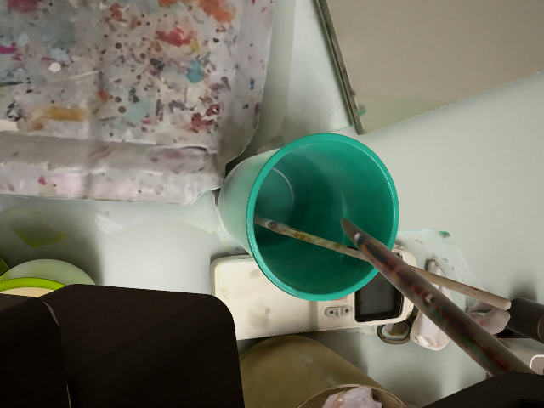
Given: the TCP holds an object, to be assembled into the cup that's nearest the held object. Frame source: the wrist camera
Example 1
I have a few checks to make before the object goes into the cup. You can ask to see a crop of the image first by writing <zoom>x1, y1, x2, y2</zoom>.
<zoom>200, 40, 480, 320</zoom>
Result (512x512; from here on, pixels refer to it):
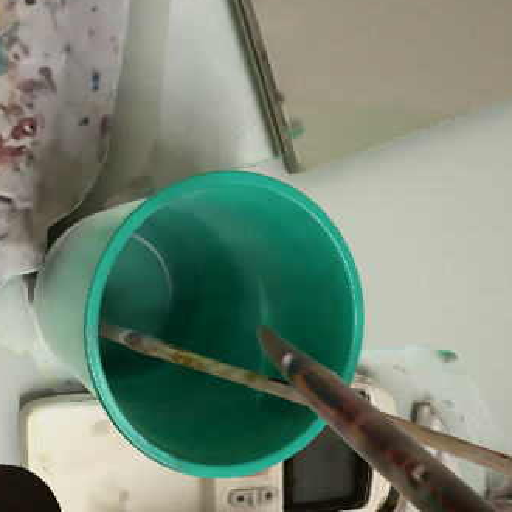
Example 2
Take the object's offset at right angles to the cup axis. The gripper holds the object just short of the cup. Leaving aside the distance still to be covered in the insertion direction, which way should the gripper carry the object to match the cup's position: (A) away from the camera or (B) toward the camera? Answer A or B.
B
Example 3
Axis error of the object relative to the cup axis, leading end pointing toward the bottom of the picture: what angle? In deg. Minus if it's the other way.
-7.4
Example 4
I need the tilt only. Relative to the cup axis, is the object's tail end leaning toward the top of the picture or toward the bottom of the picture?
down
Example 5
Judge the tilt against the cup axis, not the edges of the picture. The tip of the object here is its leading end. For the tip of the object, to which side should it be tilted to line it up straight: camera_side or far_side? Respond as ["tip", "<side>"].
["tip", "camera_side"]
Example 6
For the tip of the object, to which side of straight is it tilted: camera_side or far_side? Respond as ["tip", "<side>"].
["tip", "far_side"]
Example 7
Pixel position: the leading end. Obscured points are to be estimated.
(259, 334)
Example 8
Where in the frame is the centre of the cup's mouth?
(229, 326)
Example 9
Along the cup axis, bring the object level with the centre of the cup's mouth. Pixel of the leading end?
(234, 327)
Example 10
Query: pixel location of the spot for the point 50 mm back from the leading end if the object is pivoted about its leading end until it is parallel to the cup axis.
(349, 357)
